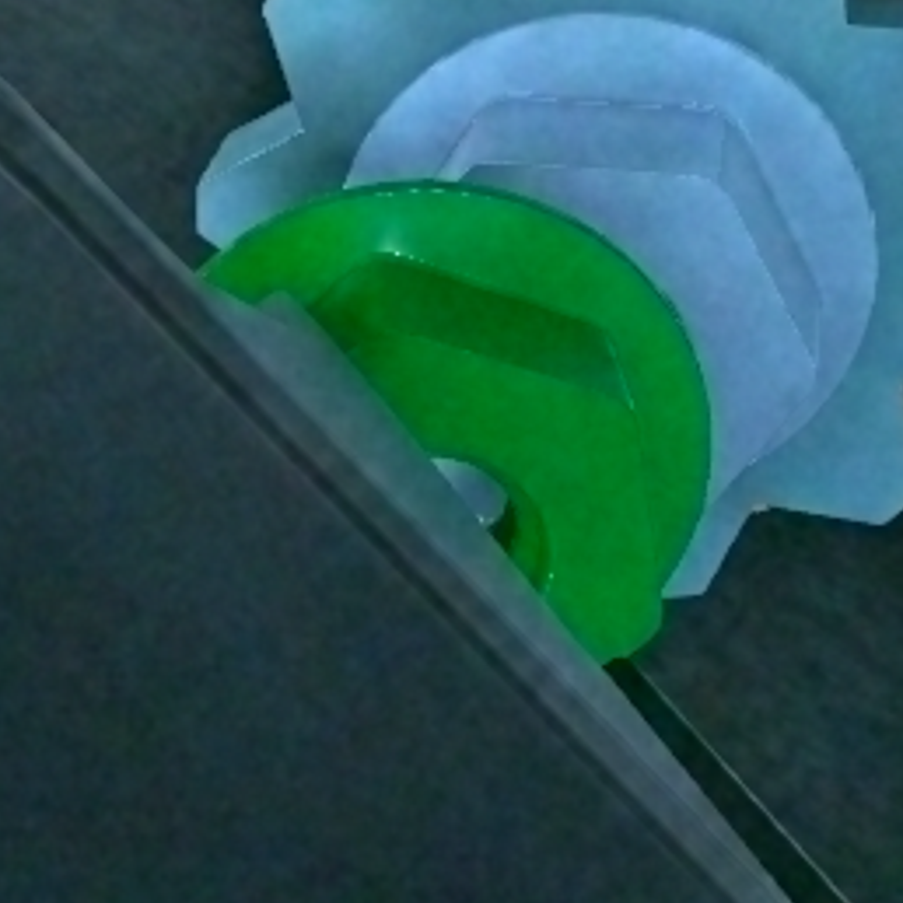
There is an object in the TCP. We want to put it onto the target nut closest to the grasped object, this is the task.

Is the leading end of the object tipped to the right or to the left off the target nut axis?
left
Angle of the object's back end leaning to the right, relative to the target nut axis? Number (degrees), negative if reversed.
12
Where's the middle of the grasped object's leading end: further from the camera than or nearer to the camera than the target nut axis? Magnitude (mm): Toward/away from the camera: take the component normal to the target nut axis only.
further, 5.4 mm
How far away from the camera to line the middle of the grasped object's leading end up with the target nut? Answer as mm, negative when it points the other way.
-5.4
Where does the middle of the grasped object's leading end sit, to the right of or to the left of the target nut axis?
left
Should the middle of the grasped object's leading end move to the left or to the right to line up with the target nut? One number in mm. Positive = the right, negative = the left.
7.9
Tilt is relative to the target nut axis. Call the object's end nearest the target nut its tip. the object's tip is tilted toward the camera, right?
no
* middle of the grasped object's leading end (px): [412, 454]
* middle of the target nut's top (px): [577, 359]
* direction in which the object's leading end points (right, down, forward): [0.01, -0.47, 0.88]
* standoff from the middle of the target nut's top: 6.1 mm
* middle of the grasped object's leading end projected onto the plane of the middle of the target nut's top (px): [428, 402]
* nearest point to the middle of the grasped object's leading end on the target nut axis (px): [567, 412]
